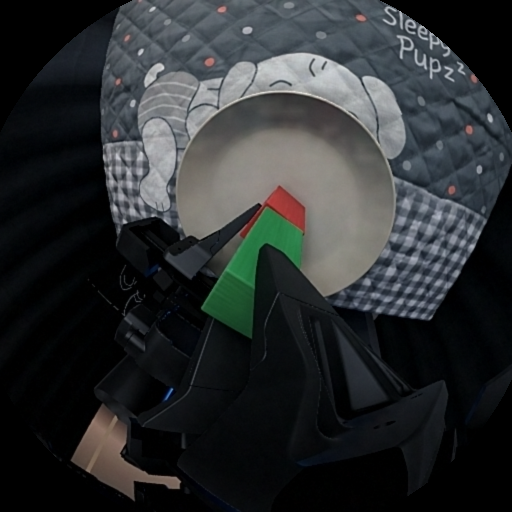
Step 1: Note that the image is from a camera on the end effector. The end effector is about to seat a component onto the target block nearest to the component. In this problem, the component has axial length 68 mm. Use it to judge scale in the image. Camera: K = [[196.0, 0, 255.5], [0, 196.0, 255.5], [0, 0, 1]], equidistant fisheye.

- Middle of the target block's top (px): (270, 234)
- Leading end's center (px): (273, 234)
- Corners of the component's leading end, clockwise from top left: (266, 205), (303, 231), (279, 259), (245, 237)
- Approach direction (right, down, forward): [0.24, -0.52, 0.82]
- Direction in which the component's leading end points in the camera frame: [0.24, -0.52, 0.82]
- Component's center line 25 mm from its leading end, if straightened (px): (265, 254)
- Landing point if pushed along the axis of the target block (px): (273, 233)

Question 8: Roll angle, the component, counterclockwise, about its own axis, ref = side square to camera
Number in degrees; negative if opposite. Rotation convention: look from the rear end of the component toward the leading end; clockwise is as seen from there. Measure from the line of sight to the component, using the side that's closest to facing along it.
-15

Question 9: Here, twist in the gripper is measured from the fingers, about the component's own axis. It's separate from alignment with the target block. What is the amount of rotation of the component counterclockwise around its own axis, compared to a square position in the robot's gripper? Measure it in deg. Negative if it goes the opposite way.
7

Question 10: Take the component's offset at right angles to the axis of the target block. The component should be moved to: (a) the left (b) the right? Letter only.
a

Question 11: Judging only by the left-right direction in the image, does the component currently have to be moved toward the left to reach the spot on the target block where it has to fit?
Yes

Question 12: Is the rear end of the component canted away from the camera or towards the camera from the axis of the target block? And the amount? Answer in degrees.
0°
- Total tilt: 0°
